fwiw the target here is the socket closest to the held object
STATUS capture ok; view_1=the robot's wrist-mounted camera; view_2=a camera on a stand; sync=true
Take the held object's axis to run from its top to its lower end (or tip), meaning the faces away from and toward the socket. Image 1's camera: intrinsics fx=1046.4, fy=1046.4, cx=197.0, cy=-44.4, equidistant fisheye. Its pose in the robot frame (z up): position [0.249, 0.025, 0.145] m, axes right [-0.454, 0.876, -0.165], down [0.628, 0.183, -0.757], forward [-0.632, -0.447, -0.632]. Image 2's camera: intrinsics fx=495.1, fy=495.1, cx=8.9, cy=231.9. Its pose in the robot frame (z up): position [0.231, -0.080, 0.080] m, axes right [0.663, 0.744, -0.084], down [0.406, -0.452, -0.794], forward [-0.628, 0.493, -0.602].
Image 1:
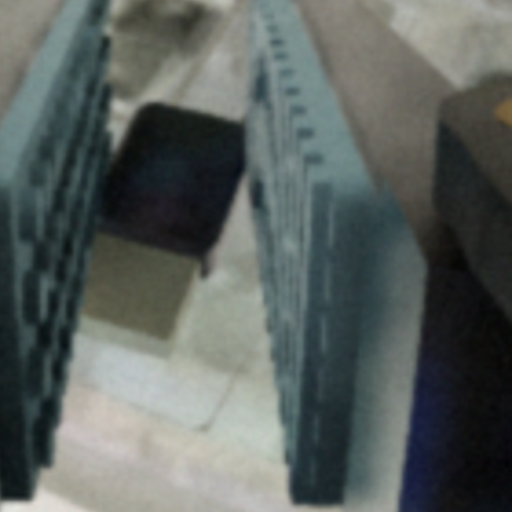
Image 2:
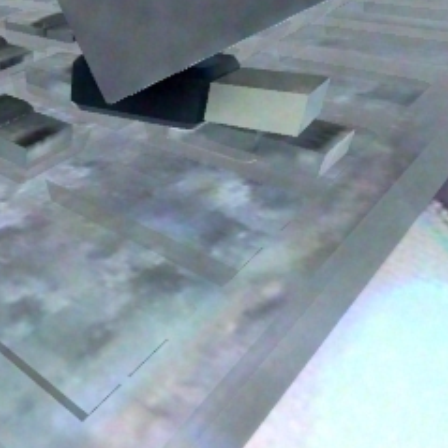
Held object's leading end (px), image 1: (159, 241)
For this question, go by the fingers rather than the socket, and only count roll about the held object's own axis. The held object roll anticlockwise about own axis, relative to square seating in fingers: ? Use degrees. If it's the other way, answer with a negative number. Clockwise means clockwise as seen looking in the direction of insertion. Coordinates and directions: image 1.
-18
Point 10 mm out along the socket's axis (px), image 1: (180, 239)
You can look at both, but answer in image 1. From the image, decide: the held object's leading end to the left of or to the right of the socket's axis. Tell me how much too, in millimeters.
Left, 2.3 mm
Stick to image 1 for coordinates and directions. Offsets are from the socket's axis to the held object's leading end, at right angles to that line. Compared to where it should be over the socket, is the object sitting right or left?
left
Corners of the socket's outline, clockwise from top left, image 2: (36, 174), (113, 132), (309, 201), (237, 269)
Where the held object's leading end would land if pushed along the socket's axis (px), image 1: (180, 299)
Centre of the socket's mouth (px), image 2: (162, 186)
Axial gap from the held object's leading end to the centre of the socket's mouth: 12.6 mm
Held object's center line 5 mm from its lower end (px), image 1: (158, 216)
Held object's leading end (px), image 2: (184, 115)
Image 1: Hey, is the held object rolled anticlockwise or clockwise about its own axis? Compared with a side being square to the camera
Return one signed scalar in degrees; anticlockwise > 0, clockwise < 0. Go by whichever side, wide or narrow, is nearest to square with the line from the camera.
-21
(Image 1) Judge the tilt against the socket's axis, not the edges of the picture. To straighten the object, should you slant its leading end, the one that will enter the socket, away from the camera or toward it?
toward
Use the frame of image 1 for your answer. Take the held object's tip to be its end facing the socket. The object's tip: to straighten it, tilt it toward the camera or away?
Toward, by 4°.
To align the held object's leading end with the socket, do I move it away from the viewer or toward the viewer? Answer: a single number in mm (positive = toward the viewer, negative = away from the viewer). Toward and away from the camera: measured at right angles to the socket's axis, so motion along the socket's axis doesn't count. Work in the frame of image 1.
-1.2
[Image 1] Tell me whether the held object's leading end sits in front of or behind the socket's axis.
In front
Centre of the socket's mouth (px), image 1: (195, 285)
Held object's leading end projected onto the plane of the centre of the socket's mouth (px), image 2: (173, 195)
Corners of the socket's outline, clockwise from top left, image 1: (189, 159), (326, 199), (203, 433), (55, 372)
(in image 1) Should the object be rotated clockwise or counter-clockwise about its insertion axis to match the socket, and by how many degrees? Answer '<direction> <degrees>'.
clockwise 9
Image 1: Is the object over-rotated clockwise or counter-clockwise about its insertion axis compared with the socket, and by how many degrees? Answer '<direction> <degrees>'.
counter-clockwise 9
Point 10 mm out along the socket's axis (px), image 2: (169, 126)
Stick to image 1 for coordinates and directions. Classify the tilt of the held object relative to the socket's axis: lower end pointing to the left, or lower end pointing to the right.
Left
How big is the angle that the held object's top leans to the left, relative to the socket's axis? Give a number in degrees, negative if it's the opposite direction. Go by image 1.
-9
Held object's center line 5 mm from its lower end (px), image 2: (190, 76)
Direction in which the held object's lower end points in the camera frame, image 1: [-0.01, 0.75, 0.66]
